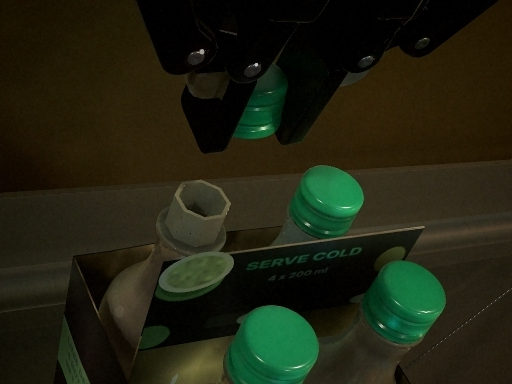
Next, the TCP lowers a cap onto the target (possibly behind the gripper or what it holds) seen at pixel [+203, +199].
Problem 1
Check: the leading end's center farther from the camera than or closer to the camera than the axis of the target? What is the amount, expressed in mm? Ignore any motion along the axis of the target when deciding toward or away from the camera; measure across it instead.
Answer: farther, 3.4 mm
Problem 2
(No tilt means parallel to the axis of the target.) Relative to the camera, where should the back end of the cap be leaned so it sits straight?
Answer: Toward the camera
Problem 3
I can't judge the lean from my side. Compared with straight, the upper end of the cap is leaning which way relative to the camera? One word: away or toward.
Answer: away
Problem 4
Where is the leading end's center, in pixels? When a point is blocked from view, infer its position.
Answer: (241, 118)
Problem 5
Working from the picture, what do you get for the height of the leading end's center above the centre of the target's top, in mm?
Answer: 35.4 mm
